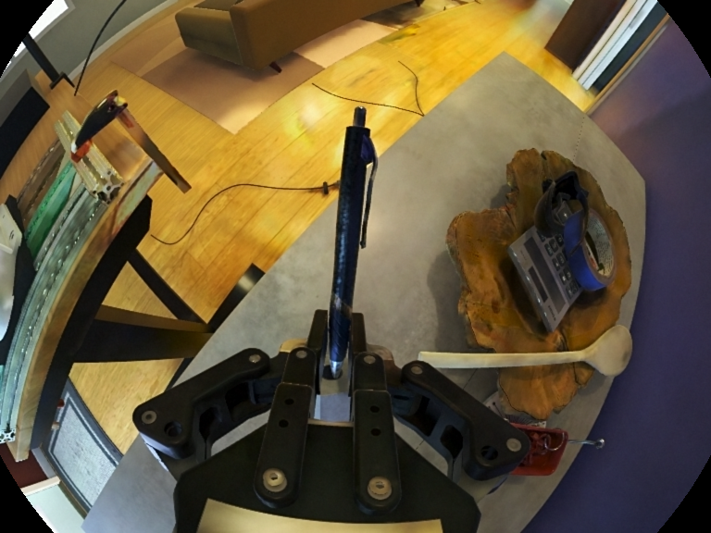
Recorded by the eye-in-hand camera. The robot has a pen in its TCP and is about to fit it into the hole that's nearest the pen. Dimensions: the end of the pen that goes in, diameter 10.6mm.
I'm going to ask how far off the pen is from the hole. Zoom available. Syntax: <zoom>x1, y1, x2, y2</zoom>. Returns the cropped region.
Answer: <zoom>280, 320, 390, 430</zoom>
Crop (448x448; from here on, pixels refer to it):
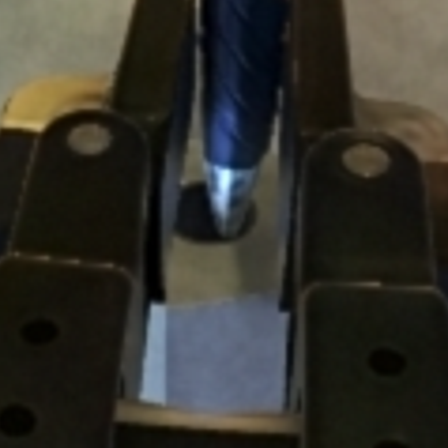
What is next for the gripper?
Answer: Shift the pen 3.1 mm left and 5.7 mm away from the camera. Then guide it straight in.
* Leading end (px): (228, 230)
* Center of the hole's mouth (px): (207, 212)
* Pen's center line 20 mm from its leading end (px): (236, 123)
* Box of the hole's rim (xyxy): [163, 184, 251, 241]
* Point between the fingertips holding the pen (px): (242, 23)
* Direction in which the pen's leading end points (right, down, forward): [-0.10, 0.94, 0.32]
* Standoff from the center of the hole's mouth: 1.6 mm
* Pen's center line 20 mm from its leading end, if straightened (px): (234, 124)
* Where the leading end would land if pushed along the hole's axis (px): (227, 238)
